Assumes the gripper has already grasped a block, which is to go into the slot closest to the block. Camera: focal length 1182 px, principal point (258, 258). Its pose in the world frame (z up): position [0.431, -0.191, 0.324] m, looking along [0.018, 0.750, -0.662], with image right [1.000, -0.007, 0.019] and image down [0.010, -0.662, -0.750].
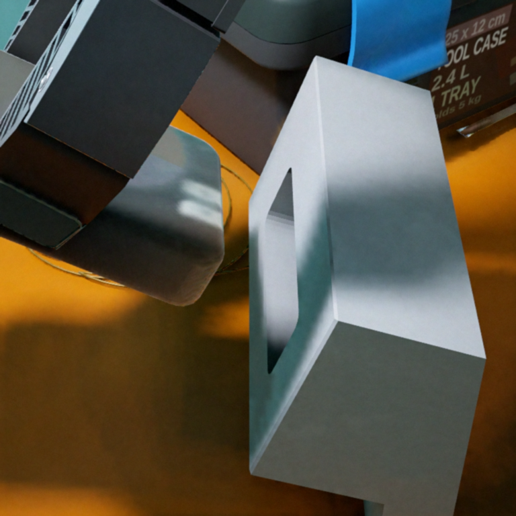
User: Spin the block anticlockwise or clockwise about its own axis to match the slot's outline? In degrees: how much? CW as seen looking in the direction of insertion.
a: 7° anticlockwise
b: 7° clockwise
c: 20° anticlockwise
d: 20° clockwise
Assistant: b
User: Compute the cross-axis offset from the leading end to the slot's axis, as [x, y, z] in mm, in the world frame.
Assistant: [-0.9, -5.1, -2.5]
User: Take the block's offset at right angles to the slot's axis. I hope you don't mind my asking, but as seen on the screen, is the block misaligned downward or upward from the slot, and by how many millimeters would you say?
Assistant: Upward, 5.3 mm
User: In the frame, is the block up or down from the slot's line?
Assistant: It's up from the line in the frame.
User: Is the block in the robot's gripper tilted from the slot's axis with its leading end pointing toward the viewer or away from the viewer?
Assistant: away
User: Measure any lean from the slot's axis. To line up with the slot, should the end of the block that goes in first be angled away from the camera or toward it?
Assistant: toward
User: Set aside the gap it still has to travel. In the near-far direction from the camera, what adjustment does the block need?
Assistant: Move it nearer the camera.
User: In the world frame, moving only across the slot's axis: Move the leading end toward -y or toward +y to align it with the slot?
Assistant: -y
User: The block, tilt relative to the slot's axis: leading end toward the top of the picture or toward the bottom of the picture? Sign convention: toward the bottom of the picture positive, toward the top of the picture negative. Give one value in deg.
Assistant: 7
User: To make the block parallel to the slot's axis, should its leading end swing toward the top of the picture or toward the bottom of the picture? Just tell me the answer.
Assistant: up
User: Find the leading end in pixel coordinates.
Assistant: (210, 226)
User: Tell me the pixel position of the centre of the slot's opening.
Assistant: (280, 265)
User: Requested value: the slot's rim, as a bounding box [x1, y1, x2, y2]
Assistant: [264, 162, 299, 379]
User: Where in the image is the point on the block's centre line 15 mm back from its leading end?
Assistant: (160, 205)
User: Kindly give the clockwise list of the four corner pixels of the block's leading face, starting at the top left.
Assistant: (223, 152), (228, 259), (196, 310), (195, 198)
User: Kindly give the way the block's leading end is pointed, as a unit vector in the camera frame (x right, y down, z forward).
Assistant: [0.88, 0.37, 0.30]
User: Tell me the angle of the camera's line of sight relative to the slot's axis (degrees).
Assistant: 76
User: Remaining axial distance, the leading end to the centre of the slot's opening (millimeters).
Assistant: 21.1 mm
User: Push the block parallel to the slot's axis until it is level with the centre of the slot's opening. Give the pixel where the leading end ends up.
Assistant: (283, 246)
